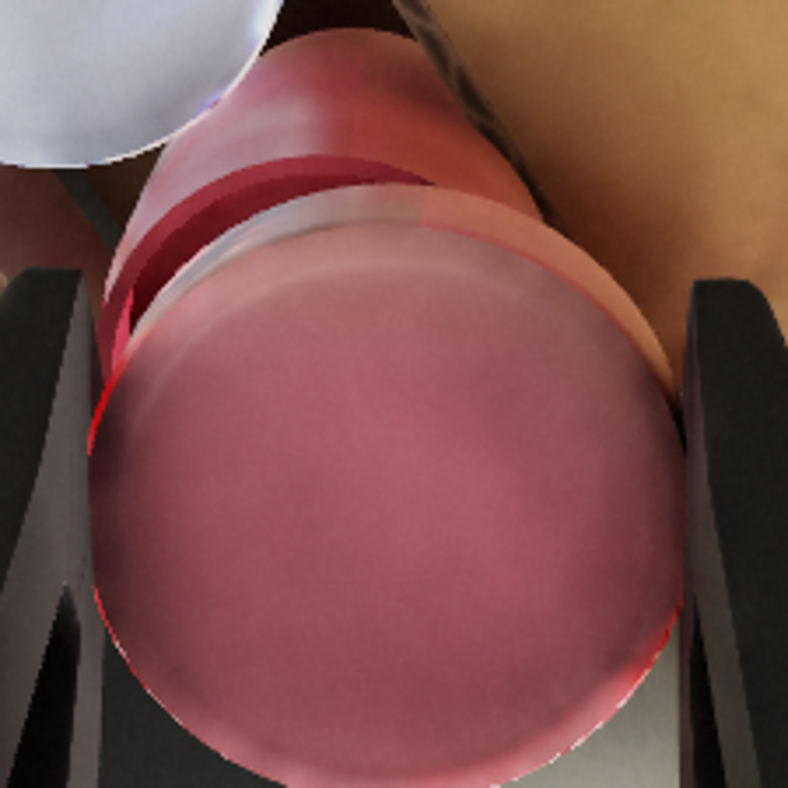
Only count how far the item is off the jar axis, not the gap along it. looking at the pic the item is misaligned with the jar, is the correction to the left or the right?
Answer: to the left

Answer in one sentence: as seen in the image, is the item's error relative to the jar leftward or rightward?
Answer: Its error is rightward.

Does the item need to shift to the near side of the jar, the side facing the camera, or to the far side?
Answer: near

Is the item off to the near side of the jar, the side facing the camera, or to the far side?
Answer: far
